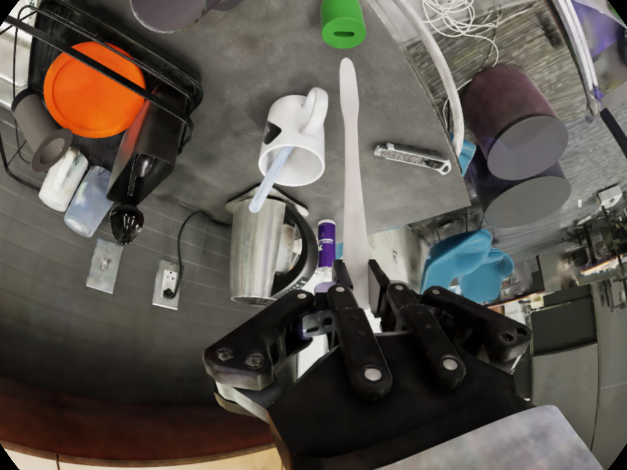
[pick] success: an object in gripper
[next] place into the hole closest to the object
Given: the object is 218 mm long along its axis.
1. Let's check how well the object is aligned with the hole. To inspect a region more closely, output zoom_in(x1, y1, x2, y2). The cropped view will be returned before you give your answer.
zoom_in(280, 10, 380, 110)
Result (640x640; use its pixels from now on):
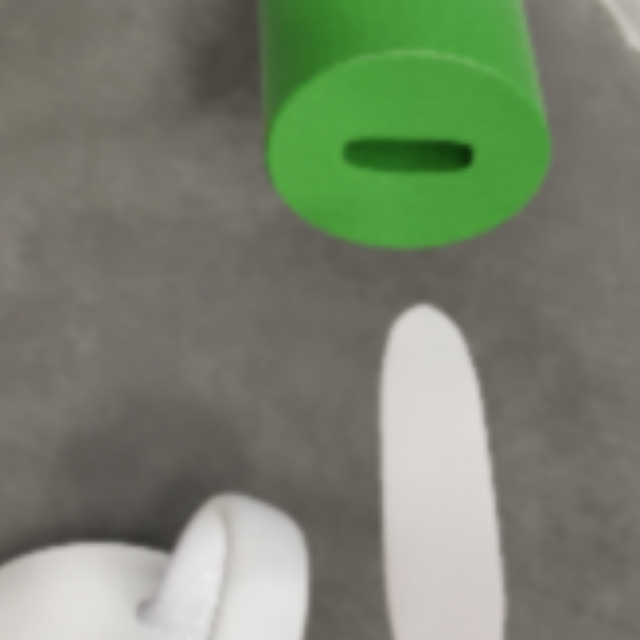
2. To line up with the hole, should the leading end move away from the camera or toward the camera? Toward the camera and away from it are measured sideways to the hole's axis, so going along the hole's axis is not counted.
Toward
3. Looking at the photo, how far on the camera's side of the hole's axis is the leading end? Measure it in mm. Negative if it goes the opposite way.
-4
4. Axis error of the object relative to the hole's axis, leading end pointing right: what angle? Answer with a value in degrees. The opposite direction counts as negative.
0.1
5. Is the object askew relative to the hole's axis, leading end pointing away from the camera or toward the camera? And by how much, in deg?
Away, 8.8 degrees
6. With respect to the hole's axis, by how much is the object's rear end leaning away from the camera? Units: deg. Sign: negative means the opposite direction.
-8.8
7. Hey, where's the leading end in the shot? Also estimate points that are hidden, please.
(423, 309)
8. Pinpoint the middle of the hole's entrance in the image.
(408, 156)
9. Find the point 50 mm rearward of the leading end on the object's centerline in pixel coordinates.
(443, 532)
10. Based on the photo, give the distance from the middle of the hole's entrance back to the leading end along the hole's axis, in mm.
32 mm
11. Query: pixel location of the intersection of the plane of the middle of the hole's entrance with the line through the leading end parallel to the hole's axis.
(409, 174)
